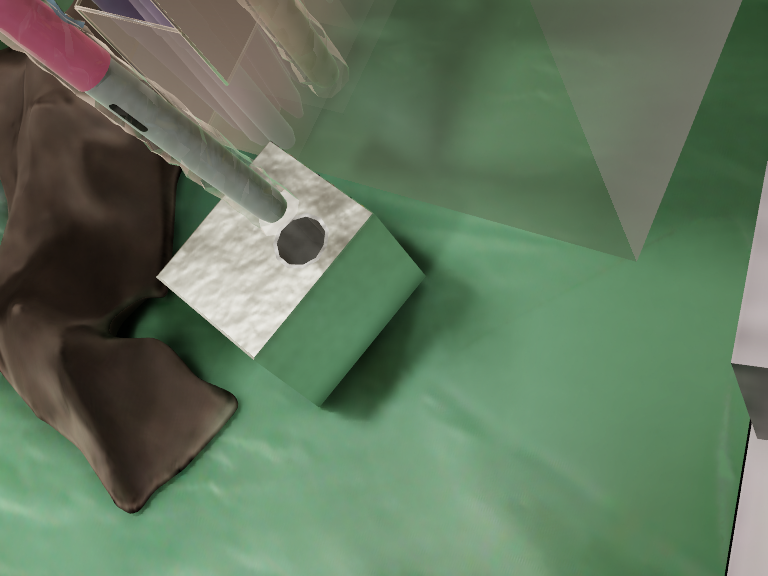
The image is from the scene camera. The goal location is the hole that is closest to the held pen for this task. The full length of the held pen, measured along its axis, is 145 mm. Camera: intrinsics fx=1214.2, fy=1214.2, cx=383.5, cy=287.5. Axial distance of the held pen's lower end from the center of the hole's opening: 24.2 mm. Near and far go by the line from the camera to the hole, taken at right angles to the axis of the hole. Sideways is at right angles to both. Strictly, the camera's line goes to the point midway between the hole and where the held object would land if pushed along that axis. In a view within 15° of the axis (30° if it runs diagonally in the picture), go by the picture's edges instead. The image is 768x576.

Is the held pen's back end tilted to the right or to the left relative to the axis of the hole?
Left
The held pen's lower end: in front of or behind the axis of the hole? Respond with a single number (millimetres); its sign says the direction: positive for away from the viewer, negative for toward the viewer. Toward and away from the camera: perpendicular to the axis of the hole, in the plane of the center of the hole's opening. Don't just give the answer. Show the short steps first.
Leading end at (278, 212), hole at (301, 240)
Gap along the axis ≈ 24.2 mm
Pushed straight in, it lands at (308, 242)
Its miss has a component of 6.7 px toward the viewer
Scale that way ≈ 2.49 px/mm
Offset = 6.7 / 2.49 = 2.7 mm
Final answer: -2.7
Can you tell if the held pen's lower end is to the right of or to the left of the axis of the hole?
Right
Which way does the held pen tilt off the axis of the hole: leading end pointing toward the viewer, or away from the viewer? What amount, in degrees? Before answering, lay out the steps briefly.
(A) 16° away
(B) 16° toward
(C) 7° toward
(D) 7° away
Leading end at (278, 212)
50 mm back along its center line: (169, 129)
If it were straight, that would be at (205, 138)
The difference has a component of 36.1 px away from the viewer
At about 2.7 px/mm, that's 36.1 / 2.7 = 13.4 mm
Its back end leans asin(13.4 / 50) = 16° that way, so its leading end points toward the viewer
Final answer: B
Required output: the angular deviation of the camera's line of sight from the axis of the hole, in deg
34
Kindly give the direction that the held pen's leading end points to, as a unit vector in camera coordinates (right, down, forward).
[0.57, 0.43, 0.70]
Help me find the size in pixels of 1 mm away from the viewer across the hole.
2.5
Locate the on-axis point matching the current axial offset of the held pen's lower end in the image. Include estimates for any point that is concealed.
(270, 210)
